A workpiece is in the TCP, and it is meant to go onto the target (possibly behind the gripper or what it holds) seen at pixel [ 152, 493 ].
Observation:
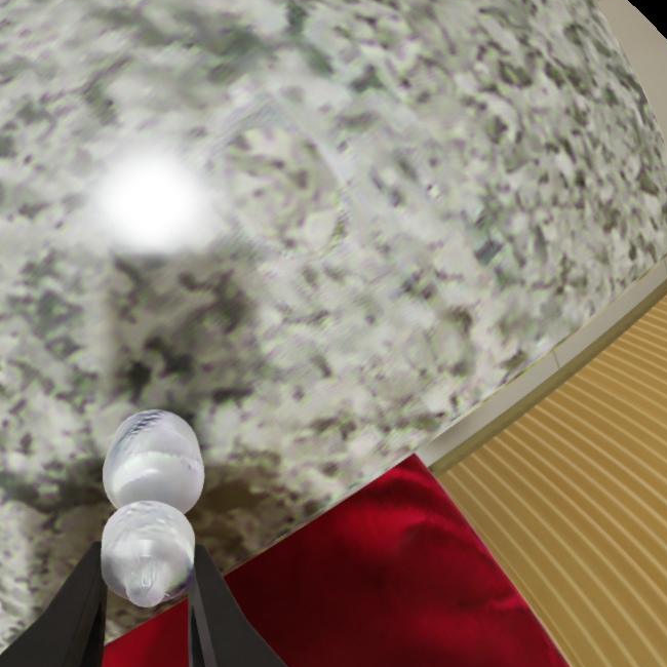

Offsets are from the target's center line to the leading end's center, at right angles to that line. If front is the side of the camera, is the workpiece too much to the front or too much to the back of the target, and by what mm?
Too much to the back, 3.6 mm.
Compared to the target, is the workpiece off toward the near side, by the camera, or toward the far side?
Toward the far side, 3.6 mm.
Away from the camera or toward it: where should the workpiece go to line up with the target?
Toward it
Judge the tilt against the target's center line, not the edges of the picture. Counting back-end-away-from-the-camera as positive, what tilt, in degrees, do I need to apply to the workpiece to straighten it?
-3.2 degrees
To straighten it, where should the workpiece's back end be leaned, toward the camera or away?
It should be leaned toward the camera.
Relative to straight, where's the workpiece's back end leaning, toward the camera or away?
It's leaning away from the camera.
